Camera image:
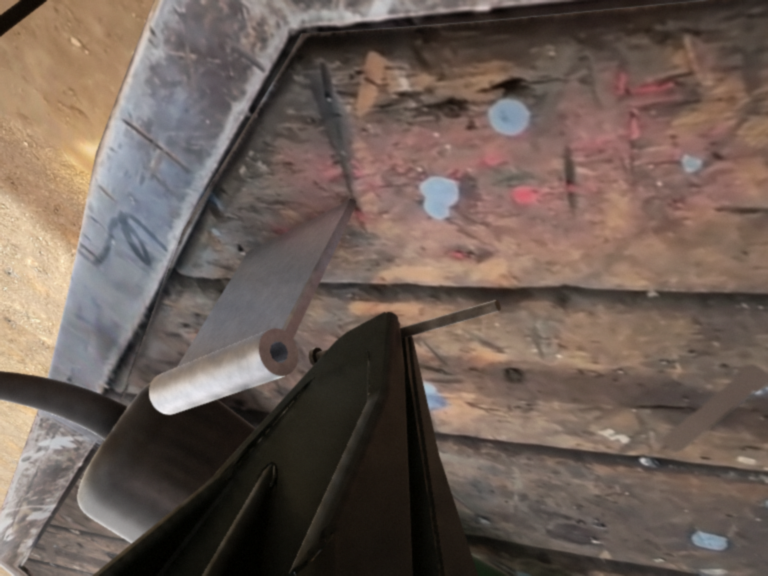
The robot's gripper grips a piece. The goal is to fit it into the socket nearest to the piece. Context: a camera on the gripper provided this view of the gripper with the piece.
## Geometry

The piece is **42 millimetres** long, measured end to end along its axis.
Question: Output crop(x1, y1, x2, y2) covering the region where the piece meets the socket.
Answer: crop(200, 230, 480, 510)
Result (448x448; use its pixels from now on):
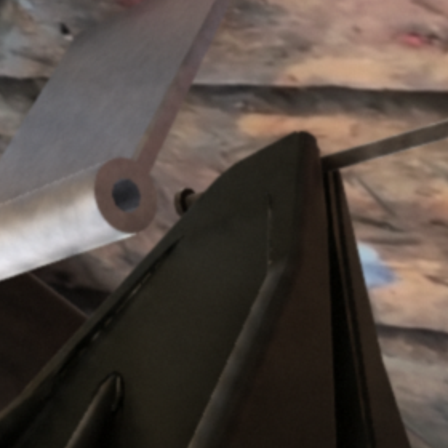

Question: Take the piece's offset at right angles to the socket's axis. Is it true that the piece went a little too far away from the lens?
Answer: No

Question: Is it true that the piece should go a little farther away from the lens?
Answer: Yes

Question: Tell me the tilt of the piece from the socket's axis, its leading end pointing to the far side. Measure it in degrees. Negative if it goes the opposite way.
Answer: -10

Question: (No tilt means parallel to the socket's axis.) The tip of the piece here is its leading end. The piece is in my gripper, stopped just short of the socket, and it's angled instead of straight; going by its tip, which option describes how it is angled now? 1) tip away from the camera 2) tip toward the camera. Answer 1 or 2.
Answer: 2
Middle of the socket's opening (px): [126, 195]
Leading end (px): [184, 204]
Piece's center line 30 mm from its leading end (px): [385, 146]
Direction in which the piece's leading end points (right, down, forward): [-0.80, 0.26, 0.53]
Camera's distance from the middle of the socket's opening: 18.3 cm
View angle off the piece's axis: 52°
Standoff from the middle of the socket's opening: 16.2 mm
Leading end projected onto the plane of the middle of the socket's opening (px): [107, 231]
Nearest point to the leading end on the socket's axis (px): [202, 166]
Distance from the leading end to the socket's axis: 6.3 mm
